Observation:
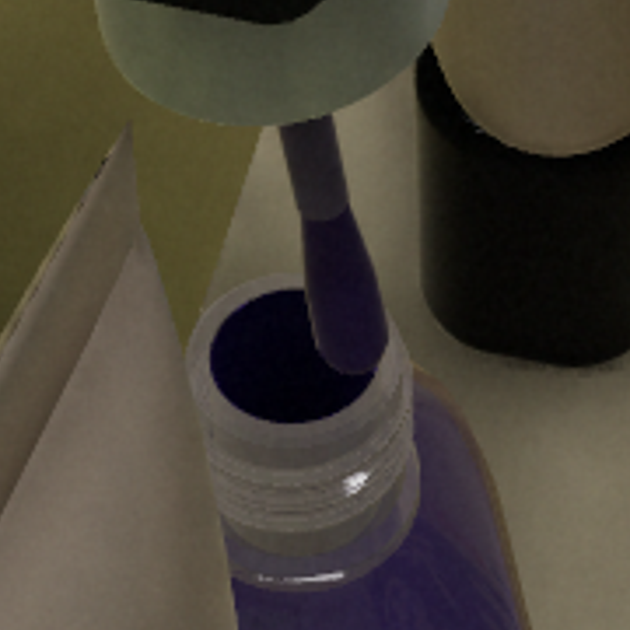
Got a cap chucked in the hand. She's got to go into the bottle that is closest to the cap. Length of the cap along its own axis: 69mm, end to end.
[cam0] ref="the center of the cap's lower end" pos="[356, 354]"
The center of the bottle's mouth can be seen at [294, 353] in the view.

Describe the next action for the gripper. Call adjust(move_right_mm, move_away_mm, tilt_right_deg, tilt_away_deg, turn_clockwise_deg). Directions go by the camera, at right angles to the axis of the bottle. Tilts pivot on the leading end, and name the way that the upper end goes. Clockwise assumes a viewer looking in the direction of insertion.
adjust(-3.4, 4.7, 7, -2, 0)
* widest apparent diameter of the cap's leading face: 74 px
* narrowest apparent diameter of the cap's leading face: 57 px
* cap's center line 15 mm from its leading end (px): [315, 168]
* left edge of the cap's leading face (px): [319, 359]
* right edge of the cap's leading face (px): [393, 349]
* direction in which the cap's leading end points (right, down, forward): [0.09, 0.73, 0.67]
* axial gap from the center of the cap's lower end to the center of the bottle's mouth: 6 mm
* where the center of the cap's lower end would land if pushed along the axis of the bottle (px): [358, 420]
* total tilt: 7.1°
